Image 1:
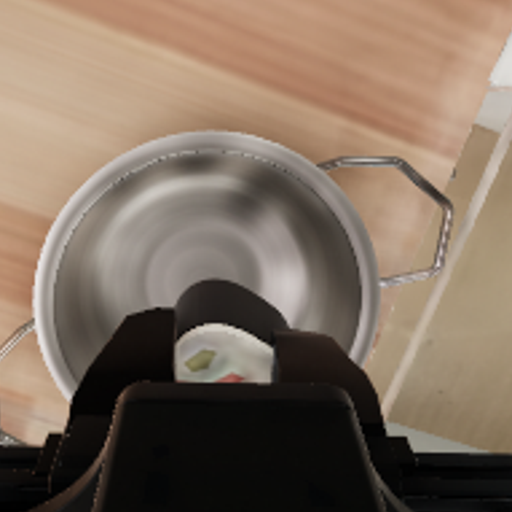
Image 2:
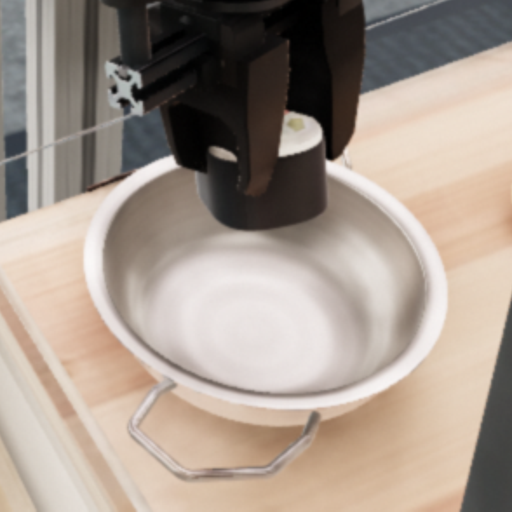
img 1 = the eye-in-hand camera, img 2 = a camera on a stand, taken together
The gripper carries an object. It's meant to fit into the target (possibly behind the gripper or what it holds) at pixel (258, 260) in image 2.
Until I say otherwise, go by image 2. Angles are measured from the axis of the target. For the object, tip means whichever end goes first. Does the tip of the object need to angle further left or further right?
Further left

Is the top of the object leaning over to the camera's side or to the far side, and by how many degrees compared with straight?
To the far side, 11 degrees.

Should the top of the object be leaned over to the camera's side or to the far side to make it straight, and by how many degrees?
To the camera's side, 11 degrees.

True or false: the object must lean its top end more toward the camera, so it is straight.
True
